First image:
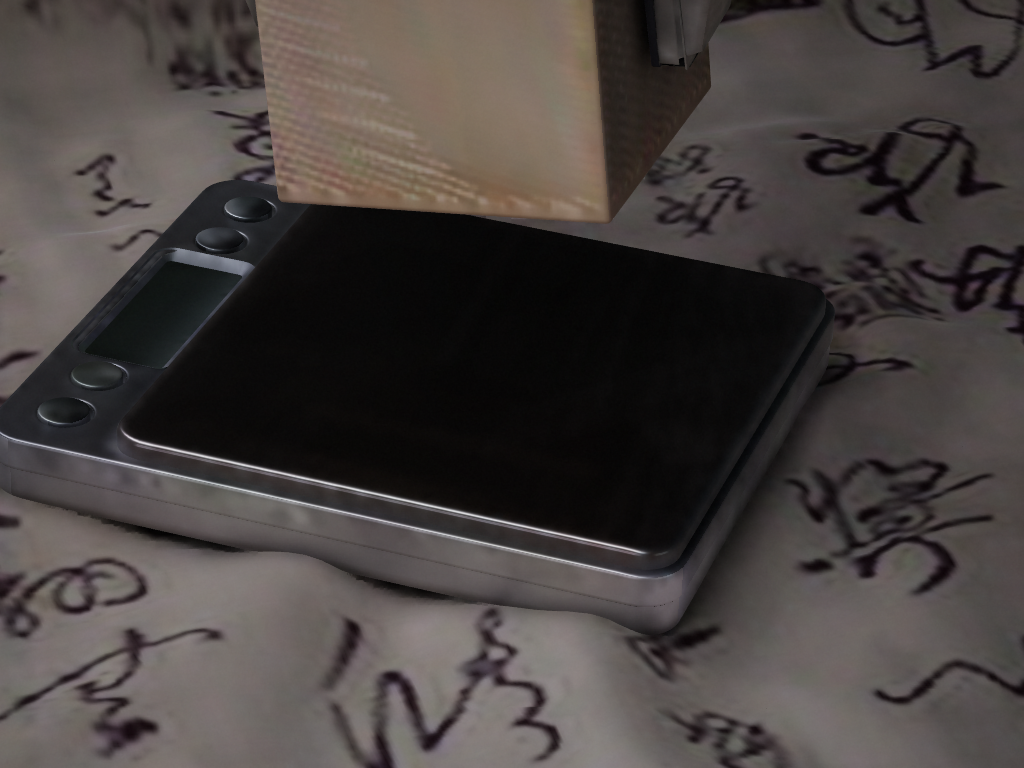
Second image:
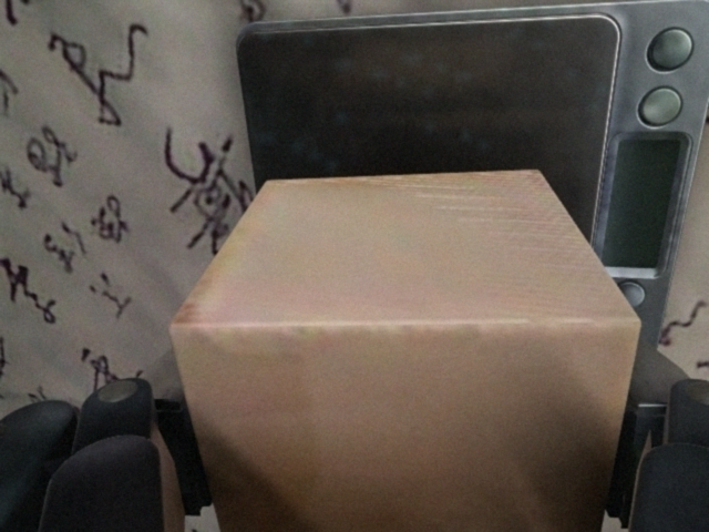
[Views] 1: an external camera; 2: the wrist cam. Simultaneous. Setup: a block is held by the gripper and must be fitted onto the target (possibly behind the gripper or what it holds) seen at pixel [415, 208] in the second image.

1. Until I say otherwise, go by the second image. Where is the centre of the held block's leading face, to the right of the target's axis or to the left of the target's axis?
right
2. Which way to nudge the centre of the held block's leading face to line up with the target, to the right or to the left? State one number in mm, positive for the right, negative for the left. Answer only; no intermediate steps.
-4
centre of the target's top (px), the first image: (484, 355)
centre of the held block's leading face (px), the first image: (499, 145)
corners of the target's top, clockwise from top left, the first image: (325, 181), (835, 285), (671, 558), (105, 431)
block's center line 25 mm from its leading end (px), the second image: (402, 353)
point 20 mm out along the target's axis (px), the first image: (489, 255)
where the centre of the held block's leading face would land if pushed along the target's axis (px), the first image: (490, 335)
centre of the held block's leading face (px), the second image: (403, 291)
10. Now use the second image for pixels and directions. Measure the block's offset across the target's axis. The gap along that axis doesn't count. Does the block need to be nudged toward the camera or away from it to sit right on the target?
Toward it
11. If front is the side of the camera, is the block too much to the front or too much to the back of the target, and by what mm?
Too much to the back, 6 mm.
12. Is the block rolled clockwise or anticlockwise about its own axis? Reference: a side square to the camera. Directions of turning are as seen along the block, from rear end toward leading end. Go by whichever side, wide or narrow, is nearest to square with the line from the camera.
anticlockwise
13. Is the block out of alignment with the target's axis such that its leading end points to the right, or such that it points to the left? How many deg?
left, 8°
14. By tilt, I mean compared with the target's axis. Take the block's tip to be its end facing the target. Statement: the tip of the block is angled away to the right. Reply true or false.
false
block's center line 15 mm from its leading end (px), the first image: (492, 64)
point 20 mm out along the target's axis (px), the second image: (406, 234)
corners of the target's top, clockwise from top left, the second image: (231, 31), (626, 9), (577, 363), (276, 339)
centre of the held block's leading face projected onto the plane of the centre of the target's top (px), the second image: (421, 231)
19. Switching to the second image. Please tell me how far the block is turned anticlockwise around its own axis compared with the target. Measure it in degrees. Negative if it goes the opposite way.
0
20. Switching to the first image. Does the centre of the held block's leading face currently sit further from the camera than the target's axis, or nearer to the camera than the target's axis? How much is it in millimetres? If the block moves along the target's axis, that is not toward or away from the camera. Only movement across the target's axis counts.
further, 7 mm
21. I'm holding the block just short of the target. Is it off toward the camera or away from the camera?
It's off away from the camera.
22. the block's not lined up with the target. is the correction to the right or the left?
to the left
